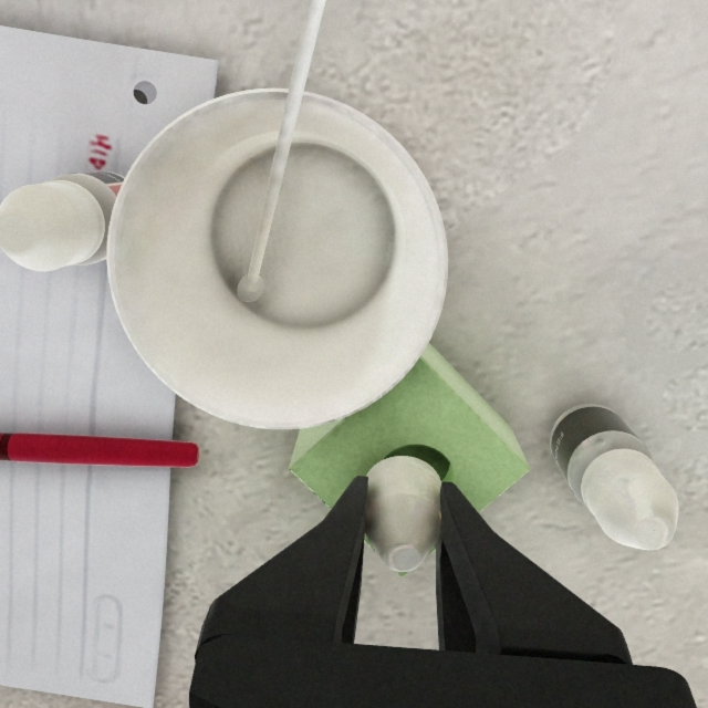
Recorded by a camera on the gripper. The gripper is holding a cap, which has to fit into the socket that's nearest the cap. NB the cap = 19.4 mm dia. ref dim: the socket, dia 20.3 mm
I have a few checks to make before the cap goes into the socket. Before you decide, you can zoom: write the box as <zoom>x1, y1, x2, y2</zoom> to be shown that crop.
<zoom>330, 400, 520, 590</zoom>
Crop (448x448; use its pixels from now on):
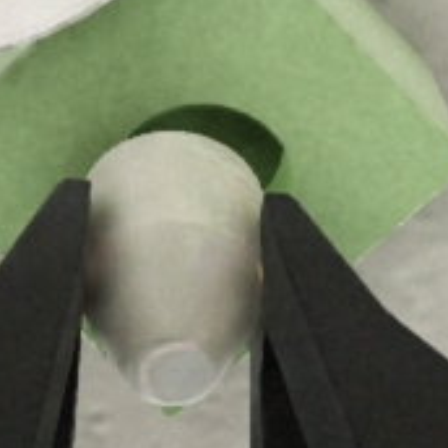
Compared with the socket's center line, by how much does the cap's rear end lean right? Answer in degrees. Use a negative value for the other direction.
-2
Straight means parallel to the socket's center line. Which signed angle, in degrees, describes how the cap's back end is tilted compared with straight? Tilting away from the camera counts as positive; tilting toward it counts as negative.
+13°
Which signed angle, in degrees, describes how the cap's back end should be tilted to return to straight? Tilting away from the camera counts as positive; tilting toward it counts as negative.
-13°
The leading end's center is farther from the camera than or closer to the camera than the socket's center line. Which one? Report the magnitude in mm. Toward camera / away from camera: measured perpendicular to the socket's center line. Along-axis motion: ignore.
0.5 mm closer
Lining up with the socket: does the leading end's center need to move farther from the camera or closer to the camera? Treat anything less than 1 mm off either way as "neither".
neither
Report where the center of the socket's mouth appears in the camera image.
(201, 192)
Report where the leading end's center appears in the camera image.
(171, 205)
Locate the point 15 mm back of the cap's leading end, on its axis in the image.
(171, 297)
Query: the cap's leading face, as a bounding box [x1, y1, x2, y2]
[80, 128, 263, 278]
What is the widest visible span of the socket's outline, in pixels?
189
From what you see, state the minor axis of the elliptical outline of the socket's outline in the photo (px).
176
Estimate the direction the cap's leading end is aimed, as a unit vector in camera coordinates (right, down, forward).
[0.05, -0.46, 0.89]
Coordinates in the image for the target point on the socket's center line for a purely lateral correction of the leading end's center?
(203, 206)
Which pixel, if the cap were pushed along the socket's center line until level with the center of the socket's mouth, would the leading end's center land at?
(170, 191)
